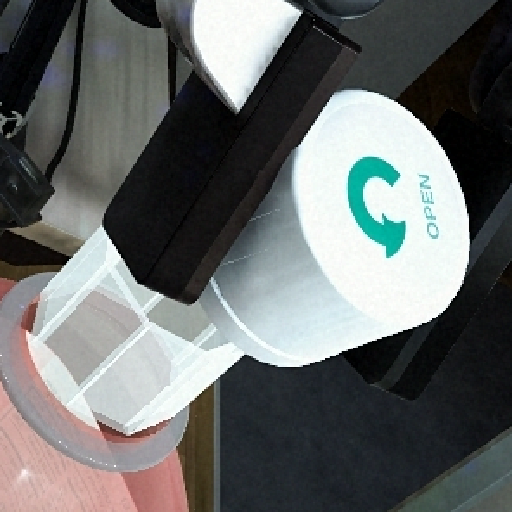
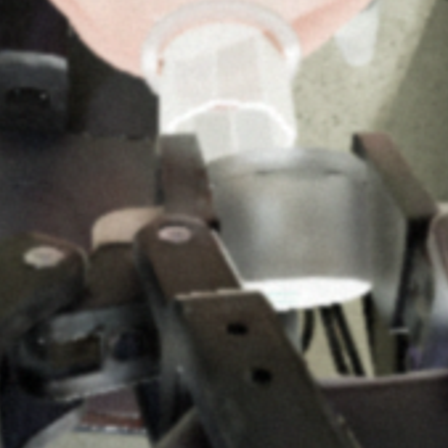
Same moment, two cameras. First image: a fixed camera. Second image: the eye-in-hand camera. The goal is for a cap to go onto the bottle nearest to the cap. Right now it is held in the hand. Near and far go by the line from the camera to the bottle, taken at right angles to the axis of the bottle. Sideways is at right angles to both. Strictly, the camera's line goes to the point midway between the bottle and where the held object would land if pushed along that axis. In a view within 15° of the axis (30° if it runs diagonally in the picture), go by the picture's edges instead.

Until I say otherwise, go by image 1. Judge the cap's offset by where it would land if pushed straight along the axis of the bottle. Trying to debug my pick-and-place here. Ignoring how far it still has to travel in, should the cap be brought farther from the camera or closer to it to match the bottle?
Closer
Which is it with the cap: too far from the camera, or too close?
Too far from the camera, 7.0 mm.
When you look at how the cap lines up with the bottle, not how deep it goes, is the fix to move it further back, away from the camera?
No
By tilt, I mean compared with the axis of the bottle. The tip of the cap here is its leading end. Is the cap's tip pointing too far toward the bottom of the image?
No
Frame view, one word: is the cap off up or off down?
down
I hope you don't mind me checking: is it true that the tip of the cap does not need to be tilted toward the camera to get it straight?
No
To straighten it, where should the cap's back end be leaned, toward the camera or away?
It should be leaned away from the camera.
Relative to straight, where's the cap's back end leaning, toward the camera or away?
It's leaning toward the camera.
